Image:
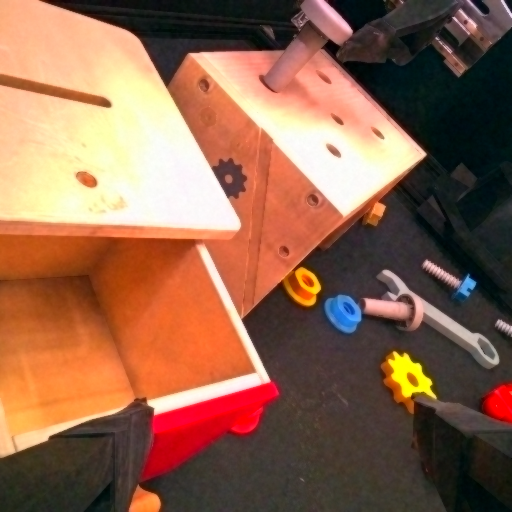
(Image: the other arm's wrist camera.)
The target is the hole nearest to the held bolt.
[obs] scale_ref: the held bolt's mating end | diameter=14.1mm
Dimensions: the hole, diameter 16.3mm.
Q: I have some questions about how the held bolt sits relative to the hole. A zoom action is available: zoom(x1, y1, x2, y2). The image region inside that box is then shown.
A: zoom(230, 10, 330, 110)
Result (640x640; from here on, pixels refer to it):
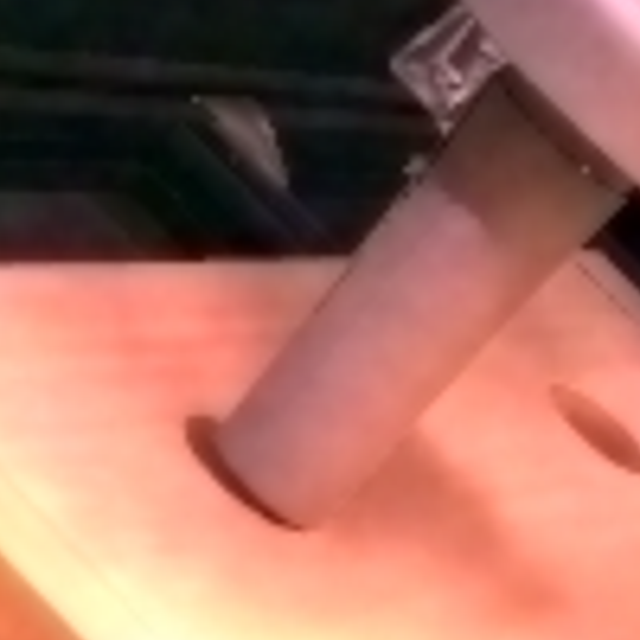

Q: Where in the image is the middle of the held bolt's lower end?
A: (265,483)

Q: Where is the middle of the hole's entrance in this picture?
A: (251,472)

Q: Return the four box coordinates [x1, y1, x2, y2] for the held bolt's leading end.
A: [211, 433, 318, 533]

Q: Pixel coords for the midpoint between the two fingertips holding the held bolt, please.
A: (577,96)

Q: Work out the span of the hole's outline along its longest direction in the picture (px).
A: 168

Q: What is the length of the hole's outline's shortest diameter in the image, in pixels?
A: 57

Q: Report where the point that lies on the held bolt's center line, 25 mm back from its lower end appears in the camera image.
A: (434,282)

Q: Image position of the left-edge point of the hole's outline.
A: (186,418)

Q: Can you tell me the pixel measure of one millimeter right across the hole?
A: 10.3

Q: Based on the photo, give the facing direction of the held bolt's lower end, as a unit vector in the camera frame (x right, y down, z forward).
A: [-0.63, 0.62, 0.47]

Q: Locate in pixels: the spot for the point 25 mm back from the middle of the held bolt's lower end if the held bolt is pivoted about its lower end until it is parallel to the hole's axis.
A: (422,279)

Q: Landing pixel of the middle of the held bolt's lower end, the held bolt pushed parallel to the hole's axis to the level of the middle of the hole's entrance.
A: (258,492)

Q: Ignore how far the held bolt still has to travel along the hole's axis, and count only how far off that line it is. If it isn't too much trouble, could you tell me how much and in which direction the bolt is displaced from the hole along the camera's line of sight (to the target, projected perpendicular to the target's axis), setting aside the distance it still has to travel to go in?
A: 3 mm toward the camera

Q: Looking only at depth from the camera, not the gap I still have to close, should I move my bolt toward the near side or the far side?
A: Toward the far side.

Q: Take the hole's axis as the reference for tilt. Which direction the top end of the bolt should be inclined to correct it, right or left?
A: It should be inclined to the left.

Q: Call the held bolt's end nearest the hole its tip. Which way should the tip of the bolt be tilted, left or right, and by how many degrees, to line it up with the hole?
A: Right, 3 degrees

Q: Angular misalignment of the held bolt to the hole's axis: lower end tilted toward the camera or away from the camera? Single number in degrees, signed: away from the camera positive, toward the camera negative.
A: -5

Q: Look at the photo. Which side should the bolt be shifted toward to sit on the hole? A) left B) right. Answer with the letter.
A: A
